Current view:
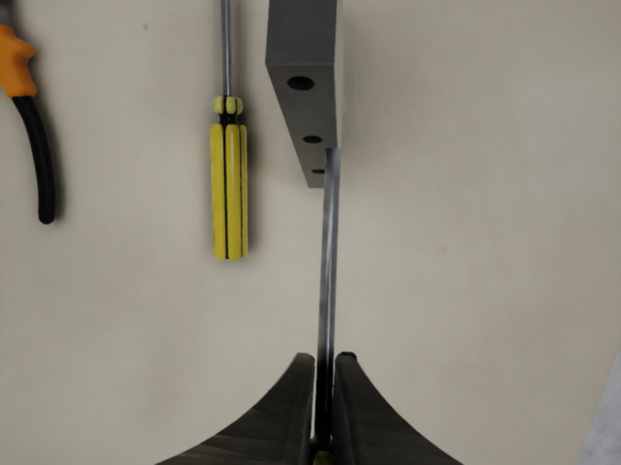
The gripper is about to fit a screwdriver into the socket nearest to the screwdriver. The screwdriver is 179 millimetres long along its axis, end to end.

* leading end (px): [333, 148]
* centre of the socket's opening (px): [312, 139]
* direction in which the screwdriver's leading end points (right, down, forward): [0.04, -0.99, 0.16]
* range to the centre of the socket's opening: 13.2 cm
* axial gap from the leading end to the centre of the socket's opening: 2.9 mm
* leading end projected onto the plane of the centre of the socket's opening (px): [333, 140]
